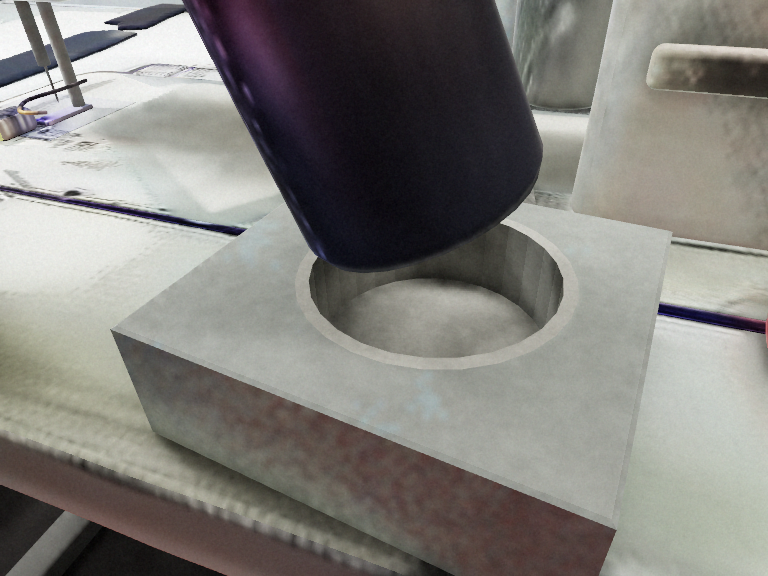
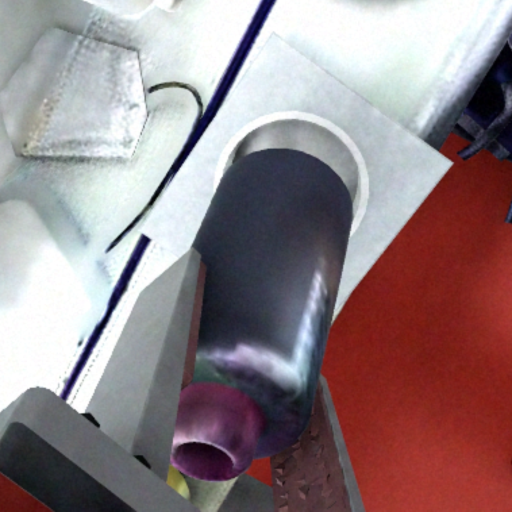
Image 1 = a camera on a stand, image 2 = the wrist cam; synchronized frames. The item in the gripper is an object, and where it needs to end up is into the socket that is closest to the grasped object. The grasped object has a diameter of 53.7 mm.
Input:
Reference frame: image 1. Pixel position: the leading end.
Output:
[425, 202]
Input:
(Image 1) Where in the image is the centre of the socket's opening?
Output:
[434, 271]
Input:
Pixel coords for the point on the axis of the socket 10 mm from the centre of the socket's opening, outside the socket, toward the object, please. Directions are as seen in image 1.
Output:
[435, 235]
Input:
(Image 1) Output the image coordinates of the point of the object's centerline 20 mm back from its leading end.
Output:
[389, 119]
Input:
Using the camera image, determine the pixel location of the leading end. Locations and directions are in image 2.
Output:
[285, 203]
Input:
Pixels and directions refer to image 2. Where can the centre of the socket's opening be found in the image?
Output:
[291, 189]
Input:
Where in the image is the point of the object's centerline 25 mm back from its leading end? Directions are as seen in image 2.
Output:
[273, 242]
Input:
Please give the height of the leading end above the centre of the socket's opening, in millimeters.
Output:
17.9
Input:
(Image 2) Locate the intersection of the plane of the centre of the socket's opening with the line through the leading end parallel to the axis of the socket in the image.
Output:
[288, 194]
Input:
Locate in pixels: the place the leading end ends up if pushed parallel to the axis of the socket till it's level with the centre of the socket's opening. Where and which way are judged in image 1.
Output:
[423, 270]
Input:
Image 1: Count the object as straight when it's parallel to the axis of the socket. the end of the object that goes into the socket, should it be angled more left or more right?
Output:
left
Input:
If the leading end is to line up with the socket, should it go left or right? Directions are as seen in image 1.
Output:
right
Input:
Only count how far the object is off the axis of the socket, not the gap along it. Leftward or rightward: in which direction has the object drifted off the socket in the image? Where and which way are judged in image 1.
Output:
Leftward
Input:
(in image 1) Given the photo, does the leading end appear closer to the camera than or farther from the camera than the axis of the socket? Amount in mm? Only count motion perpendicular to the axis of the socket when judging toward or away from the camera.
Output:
0.5 mm farther
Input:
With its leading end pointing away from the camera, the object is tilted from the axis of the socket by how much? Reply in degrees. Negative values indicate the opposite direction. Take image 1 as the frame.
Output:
-1.7
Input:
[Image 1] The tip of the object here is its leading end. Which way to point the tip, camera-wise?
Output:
Away from the camera.
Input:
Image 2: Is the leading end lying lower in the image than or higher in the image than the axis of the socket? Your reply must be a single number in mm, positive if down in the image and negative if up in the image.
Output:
2.3
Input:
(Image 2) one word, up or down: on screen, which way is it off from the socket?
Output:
down
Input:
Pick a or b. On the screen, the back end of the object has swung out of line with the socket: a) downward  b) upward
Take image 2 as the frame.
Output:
a
